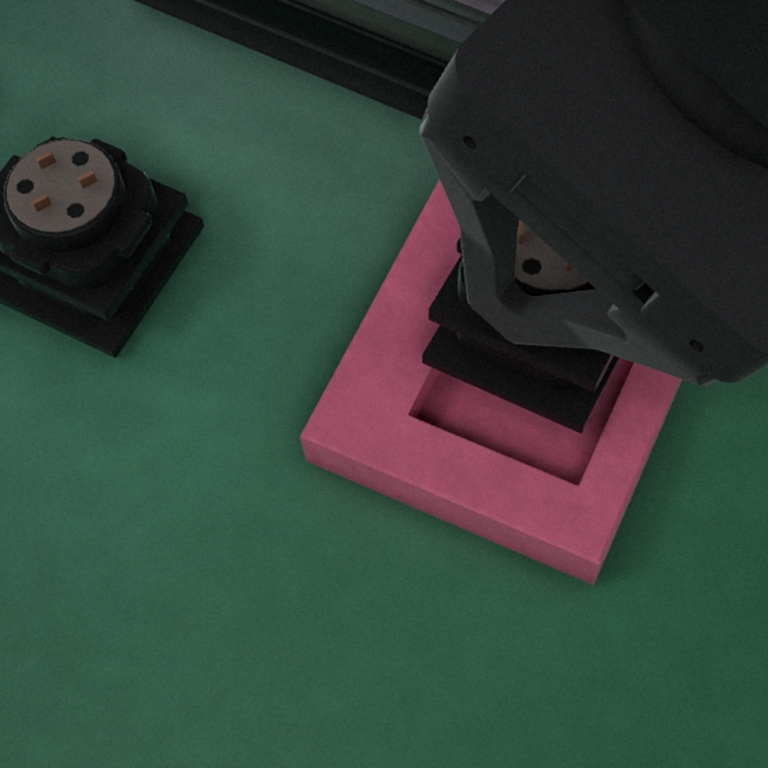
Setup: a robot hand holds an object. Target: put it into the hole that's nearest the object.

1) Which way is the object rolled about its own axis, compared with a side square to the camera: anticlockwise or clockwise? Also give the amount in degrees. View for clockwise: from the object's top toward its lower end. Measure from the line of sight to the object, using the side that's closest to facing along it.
17.7° clockwise
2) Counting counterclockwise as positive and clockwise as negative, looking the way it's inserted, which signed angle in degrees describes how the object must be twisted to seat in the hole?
2.2°
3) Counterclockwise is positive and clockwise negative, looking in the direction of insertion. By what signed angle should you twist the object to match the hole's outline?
+2.2°
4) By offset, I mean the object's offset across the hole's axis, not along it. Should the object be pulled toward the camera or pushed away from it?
pulled
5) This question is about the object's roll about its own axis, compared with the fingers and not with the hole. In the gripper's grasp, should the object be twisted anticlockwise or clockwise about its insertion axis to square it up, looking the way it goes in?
Clockwise
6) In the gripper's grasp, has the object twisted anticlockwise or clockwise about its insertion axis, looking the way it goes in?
Anticlockwise
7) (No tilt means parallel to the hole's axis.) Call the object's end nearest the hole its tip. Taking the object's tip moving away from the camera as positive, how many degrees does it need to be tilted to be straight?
4.2°
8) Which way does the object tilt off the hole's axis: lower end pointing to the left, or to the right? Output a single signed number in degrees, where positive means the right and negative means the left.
-1.2
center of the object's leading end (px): (540, 326)
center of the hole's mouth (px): (530, 368)
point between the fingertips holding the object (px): (539, 268)
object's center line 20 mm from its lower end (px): (547, 279)
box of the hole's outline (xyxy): [407, 259, 651, 486]
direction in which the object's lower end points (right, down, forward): [0.02, 0.49, 0.87]
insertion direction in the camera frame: [0.05, 0.43, 0.90]
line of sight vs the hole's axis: 26.1°
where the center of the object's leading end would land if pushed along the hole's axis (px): (539, 331)
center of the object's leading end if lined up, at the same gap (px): (531, 363)
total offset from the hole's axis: 10.0 mm
